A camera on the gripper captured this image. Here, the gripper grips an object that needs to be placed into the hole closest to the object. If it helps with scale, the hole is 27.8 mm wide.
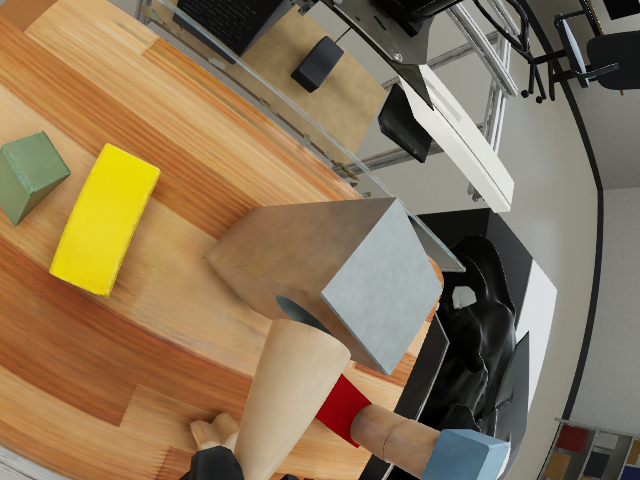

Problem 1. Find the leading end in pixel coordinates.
(310, 341)
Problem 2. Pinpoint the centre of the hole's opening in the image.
(305, 321)
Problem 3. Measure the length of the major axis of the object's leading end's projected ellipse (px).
86
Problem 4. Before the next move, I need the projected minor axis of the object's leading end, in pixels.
26
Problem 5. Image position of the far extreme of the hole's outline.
(301, 327)
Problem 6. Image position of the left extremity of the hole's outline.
(275, 296)
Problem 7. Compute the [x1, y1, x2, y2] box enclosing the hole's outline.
[275, 295, 337, 346]
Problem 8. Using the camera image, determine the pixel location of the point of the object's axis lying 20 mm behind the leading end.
(280, 406)
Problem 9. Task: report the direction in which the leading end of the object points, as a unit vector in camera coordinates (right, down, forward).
[0.37, -0.73, 0.57]
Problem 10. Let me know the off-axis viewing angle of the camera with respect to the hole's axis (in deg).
78
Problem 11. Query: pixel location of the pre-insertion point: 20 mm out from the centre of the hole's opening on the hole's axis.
(269, 364)
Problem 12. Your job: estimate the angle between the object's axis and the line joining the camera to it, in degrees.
72
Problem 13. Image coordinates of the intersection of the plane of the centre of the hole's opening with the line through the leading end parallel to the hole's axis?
(328, 318)
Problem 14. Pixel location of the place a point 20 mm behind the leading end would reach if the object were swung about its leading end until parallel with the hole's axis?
(264, 397)
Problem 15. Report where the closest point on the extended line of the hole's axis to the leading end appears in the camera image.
(290, 339)
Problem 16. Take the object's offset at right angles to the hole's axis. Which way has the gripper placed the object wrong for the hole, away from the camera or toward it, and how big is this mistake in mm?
Toward the camera, 24 mm.
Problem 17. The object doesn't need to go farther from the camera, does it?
Yes, it does.
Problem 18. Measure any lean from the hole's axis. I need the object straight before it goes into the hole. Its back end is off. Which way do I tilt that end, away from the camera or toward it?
Away from the camera.
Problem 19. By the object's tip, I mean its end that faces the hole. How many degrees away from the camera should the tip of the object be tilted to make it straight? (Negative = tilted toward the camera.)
-9°
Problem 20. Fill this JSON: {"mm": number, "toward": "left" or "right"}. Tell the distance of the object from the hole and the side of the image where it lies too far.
{"mm": 5, "toward": "right"}
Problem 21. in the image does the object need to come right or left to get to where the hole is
left
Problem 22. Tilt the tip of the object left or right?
Right
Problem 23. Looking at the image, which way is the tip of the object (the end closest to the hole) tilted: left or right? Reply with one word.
left
